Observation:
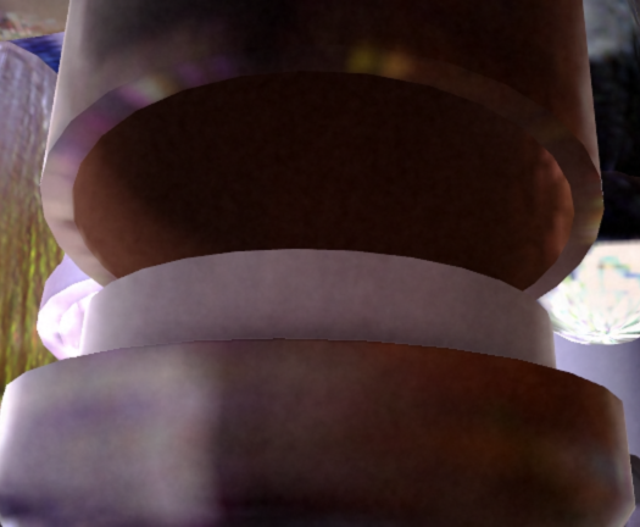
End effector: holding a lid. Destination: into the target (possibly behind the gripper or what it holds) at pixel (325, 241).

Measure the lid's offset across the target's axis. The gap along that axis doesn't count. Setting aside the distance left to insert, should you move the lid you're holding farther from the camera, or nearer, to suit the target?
Nearer

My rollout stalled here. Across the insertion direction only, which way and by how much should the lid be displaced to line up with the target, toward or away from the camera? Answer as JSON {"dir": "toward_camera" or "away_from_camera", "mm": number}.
{"dir": "toward_camera", "mm": 5.6}

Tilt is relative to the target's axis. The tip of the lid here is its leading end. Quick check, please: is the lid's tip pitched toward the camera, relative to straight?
Yes

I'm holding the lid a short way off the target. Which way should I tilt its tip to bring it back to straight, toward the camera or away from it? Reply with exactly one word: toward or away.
away
